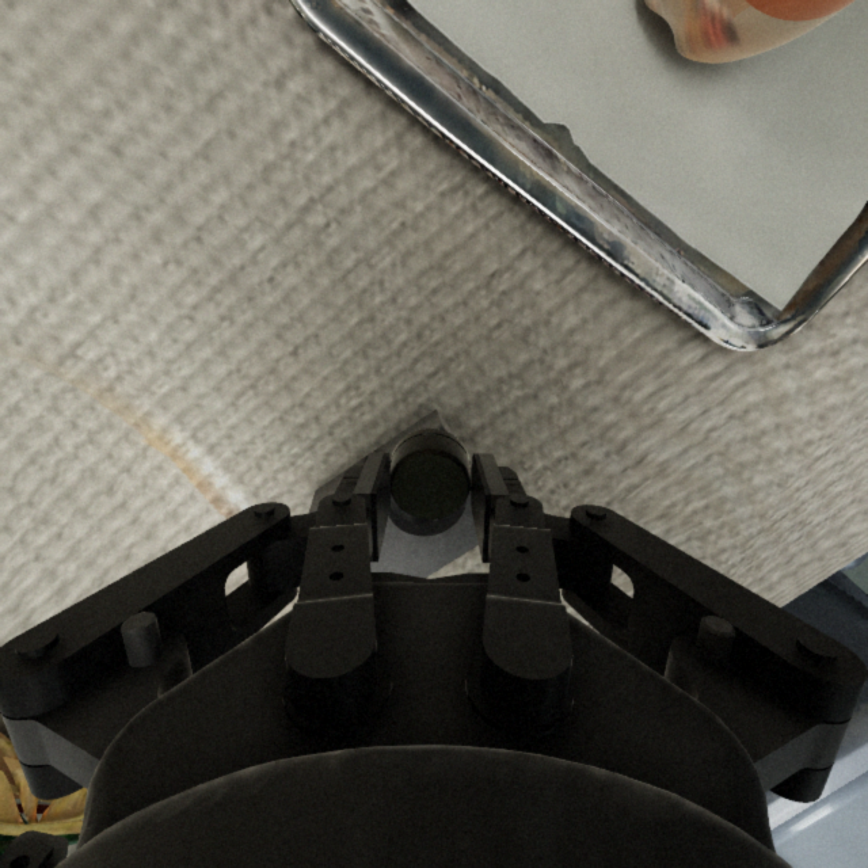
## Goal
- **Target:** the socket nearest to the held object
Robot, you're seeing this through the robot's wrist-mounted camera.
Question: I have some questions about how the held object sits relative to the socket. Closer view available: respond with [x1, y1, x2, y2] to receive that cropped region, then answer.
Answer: [300, 330, 570, 600]
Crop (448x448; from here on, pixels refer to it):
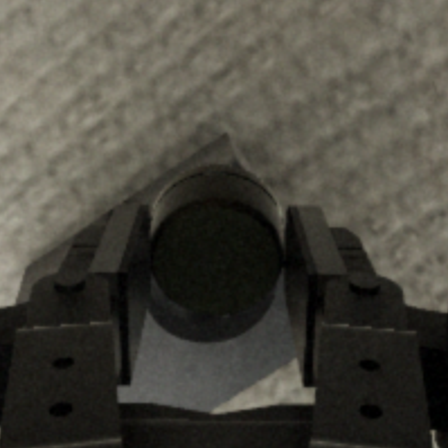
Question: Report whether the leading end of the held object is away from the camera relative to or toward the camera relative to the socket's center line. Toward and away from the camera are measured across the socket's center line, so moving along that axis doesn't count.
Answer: Toward
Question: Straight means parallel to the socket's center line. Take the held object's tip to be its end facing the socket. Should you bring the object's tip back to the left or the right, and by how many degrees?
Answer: The left, 8°
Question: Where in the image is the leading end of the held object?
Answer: (217, 222)
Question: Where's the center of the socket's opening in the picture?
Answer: (210, 284)
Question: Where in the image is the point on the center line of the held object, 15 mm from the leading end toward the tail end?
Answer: (216, 254)
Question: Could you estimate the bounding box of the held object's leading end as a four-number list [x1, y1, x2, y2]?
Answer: [152, 163, 282, 276]
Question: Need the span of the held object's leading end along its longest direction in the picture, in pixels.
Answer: 130 px
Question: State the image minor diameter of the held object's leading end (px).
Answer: 113 px
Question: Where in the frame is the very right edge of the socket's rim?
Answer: (276, 269)
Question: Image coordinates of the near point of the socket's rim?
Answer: (196, 224)
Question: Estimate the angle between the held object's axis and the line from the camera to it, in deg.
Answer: 29°
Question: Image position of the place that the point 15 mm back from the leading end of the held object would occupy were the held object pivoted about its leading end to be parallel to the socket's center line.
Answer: (224, 249)
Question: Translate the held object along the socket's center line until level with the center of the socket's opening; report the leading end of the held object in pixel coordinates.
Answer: (213, 207)
